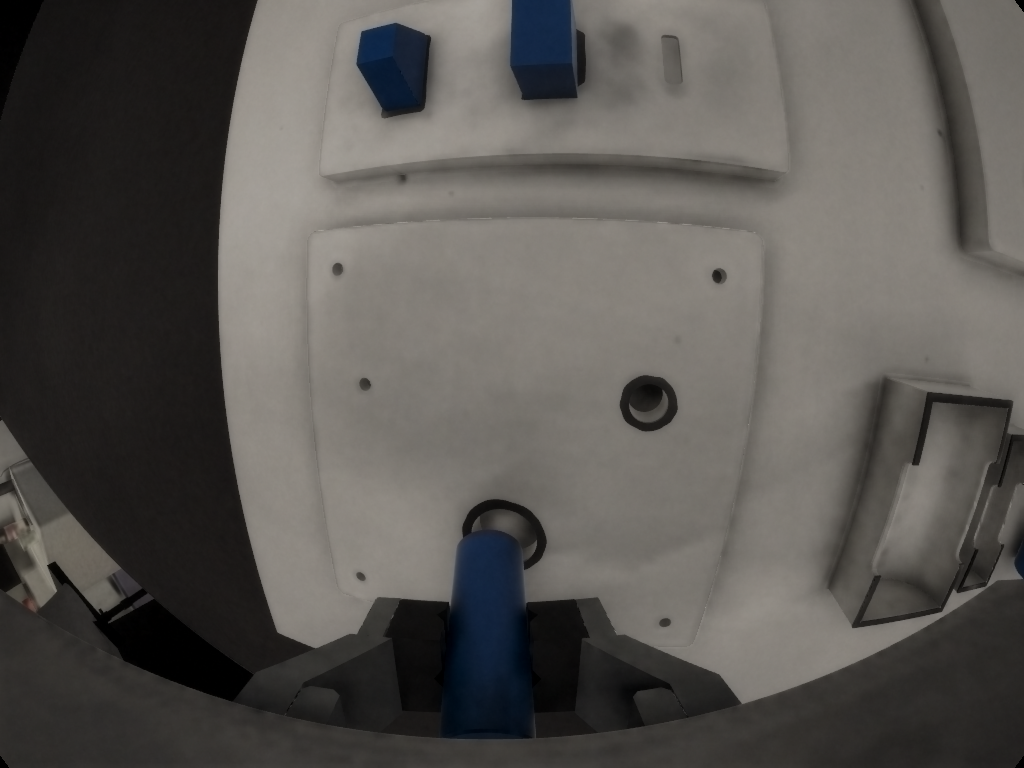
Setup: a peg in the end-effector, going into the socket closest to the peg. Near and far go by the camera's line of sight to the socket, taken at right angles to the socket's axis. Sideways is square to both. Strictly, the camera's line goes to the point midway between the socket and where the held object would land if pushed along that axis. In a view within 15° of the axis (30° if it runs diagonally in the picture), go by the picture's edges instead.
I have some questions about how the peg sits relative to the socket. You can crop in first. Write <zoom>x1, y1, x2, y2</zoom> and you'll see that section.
<zoom>300, 370, 690, 760</zoom>
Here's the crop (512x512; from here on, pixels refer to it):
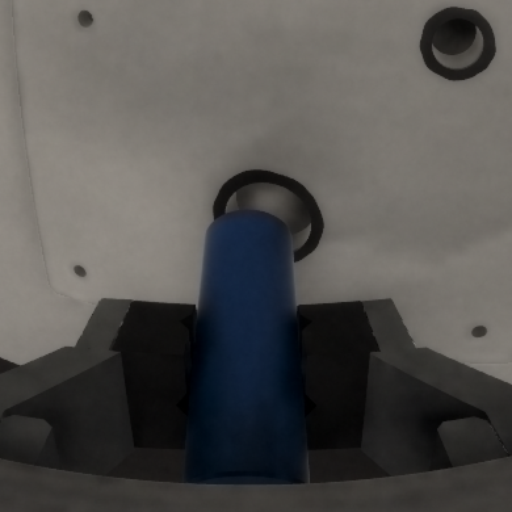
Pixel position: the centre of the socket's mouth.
(267, 221)
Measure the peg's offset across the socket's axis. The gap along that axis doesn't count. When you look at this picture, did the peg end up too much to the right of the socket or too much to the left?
left
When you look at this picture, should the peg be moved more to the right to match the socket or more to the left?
right
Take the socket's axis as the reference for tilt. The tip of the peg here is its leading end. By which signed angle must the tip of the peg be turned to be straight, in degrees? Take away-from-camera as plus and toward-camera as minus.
+5°
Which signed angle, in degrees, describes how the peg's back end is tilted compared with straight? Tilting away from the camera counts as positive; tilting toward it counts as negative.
+5°
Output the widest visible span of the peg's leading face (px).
87 px
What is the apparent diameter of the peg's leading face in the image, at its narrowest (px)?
61 px
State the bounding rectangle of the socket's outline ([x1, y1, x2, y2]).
[224, 182, 311, 256]
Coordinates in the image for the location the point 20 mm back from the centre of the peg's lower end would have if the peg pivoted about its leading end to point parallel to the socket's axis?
(216, 306)
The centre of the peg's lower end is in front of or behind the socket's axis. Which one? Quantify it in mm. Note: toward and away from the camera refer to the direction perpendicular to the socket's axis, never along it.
behind, 1 mm
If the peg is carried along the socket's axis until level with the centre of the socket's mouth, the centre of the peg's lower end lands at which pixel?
(257, 221)
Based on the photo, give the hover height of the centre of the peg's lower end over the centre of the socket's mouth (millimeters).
7 mm
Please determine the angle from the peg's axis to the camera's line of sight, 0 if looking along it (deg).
44 degrees
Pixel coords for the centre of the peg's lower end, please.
(248, 239)
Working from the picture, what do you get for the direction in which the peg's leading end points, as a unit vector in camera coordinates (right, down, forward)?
[-0.03, -0.37, 0.93]
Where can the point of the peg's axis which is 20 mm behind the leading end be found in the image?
(247, 323)
